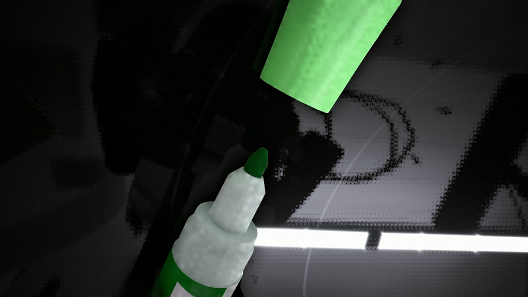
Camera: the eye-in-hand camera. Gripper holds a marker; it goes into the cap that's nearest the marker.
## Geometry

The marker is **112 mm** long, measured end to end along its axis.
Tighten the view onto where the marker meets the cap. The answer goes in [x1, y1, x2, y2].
[160, 30, 370, 240]
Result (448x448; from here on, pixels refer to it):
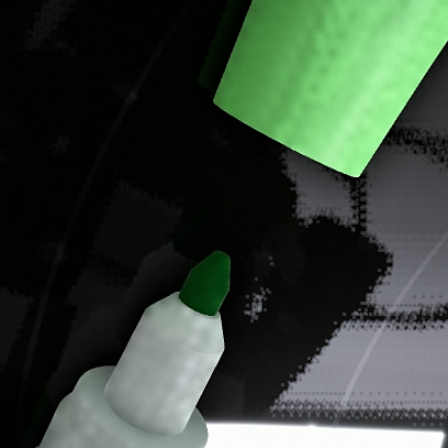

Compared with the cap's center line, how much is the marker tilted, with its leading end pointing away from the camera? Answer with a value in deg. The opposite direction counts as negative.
1
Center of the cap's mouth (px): (285, 138)
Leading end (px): (223, 253)
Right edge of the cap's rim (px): (351, 173)
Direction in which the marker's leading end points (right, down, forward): [0.44, -0.87, -0.24]

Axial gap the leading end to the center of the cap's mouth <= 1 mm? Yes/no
No
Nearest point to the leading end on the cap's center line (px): (223, 259)
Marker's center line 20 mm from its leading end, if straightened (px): (141, 411)
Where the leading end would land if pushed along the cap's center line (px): (284, 136)
